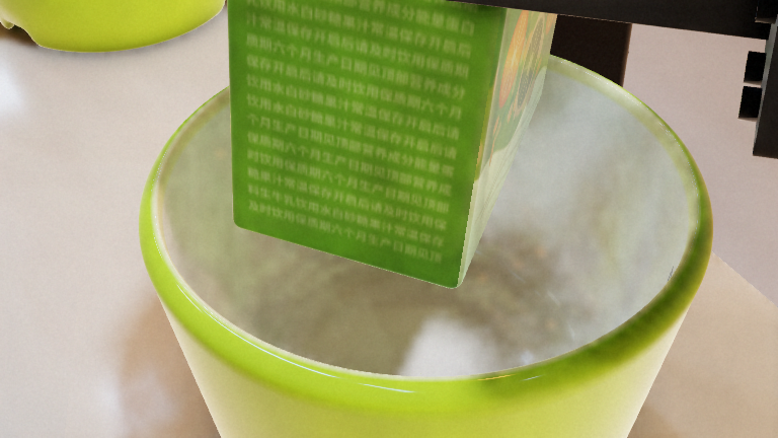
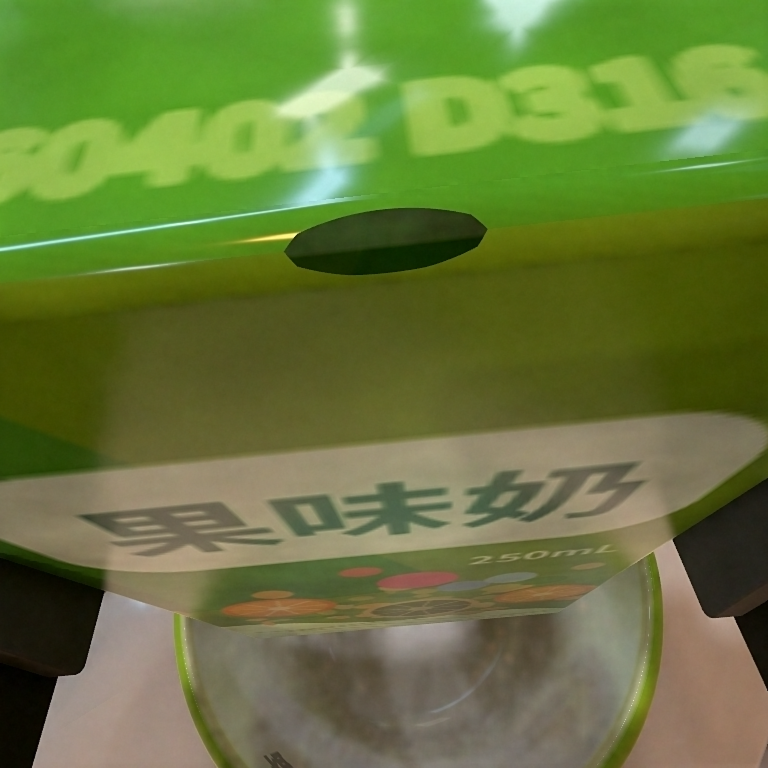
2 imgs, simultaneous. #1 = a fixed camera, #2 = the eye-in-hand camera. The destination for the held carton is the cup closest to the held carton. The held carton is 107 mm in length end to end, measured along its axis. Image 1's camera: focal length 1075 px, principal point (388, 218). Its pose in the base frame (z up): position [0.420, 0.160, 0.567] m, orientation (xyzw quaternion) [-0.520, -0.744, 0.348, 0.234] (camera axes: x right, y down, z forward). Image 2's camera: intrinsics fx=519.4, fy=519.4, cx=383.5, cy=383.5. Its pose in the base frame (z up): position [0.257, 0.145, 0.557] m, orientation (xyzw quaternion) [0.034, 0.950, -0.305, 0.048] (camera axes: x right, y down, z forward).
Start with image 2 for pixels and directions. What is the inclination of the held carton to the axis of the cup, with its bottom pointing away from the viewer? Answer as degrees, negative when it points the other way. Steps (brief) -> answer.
If it were straight, the held carton would be seen about 21° from end-on
It's seen about 16° from end-on
Its tail end leans 21 - 16 = 5° toward the viewer, so its bottom points away from the viewer
=> 5

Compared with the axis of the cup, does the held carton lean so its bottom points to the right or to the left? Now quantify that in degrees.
left, 1°

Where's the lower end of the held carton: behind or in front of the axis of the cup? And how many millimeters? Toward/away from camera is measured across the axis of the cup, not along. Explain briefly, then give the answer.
Image 2: bottom at (398, 526), cup at (405, 551)
Image 1: bottom at (400, 156), cup at (423, 175)
Let g be the gap along the axis, d the offset away from image 2's camera, and s the offset to the right in image 2
s ≈ -0.2 mm
In image 2 it looks 5.6 mm out along the axis: 0.31 g + 0.95 d = 5.6
In image 1 it looks 3.5 mm out along the axis: 0.79 g + 0.08 d + 0.61 s = 3.5
Solving: g = 4.1 mm, d = 4.5 mm
=> behind, 4.5 mm
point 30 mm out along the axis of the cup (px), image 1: (425, 41)
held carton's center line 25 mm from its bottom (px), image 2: (390, 489)
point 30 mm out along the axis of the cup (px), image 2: (392, 499)
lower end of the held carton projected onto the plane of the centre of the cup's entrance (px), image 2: (399, 532)
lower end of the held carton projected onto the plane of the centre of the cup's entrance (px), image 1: (400, 173)

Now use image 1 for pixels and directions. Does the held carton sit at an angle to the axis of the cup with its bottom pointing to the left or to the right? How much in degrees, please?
left, 5°
